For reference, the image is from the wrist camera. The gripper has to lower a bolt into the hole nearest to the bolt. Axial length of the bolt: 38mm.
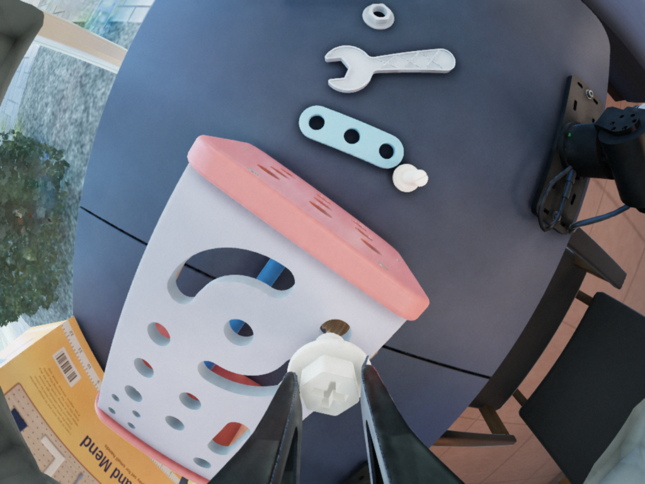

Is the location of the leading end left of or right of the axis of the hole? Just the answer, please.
left
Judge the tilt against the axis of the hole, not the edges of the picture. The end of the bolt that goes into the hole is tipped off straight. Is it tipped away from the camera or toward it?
away
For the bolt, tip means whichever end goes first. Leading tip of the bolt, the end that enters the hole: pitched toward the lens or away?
Away
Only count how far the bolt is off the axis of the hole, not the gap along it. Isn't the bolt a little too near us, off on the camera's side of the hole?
No
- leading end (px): (329, 343)
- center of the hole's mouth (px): (335, 333)
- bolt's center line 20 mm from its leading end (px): (328, 367)
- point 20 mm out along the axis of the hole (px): (335, 358)
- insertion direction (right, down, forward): [0.04, -0.22, 0.97]
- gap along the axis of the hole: 1.6 mm
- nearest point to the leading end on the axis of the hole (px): (335, 335)
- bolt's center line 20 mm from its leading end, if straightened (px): (328, 369)
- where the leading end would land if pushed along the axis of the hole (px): (329, 341)
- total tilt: 3°
